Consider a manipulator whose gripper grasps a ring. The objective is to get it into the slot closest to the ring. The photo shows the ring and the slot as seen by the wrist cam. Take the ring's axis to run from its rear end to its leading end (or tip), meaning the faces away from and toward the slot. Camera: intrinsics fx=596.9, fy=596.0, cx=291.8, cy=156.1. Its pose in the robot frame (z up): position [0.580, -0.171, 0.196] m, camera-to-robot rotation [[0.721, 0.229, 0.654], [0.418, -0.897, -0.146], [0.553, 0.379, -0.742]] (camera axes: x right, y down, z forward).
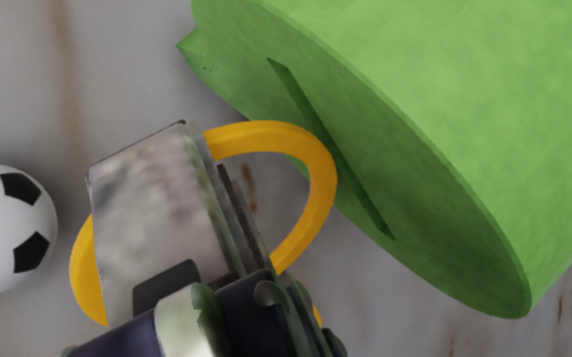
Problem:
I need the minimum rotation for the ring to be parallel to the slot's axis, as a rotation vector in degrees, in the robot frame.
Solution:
[-9, 5, 5]
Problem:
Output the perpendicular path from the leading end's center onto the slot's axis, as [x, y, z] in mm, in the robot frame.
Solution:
[1.3, -0.7, 2.0]
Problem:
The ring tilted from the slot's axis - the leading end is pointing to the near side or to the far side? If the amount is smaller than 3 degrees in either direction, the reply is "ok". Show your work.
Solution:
If it were straight, the ring would be seen about 77° from end-on
It's seen about 81° from end-on
Its rear end leans 81 - 77 = 4° to the far side, so its leading end points to the near side
=> Near side
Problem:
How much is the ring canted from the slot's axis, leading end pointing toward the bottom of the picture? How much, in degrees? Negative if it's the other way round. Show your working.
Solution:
Leading end at [330, 157]
50 mm back along its center line: [141, 285]
If it were straight, that would be at [165, 320]
The difference has a component of 42.7 px toward the top of the picture
At about 4.69 px/mm, that's 42.7 / 4.69 = 9.1 mm
Its rear end leans asin(9.1 / 50) = 10° that way, so its leading end points toward the bottom of the picture
=> 10
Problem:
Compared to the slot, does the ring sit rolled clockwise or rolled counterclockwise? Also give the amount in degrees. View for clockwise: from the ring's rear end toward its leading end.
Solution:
Clockwise, 15 degrees
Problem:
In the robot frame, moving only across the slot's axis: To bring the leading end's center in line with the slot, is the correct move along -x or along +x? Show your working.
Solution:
Move toward the bottom of the picture ≈ 2.4 mm, along [0.63, -0.33, 0.70]
Move to the far side ≈ -0.4 mm, along [0.62, -0.32, -0.72]
x: 2.4 × 0.63 + -0.4 × 0.62 = 1.3 mm
=> +x
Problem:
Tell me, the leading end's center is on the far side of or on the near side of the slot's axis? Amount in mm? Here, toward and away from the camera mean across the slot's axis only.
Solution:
Far side, 0.4 mm
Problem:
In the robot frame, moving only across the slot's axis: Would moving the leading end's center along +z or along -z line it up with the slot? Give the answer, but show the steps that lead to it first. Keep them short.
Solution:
Move toward the bottom of the picture ≈ 2.4 mm, along [0.63, -0.33, 0.70]
Move to the far side ≈ -0.4 mm, along [0.62, -0.32, -0.72]
z: 2.4 × 0.7 + -0.4 × -0.72 = 2.0 mm
=> +z
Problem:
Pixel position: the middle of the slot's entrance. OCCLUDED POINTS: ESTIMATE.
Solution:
[340, 162]
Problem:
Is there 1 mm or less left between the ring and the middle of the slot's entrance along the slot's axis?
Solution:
Yes
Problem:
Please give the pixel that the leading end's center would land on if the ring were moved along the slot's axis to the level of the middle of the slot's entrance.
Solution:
[332, 155]
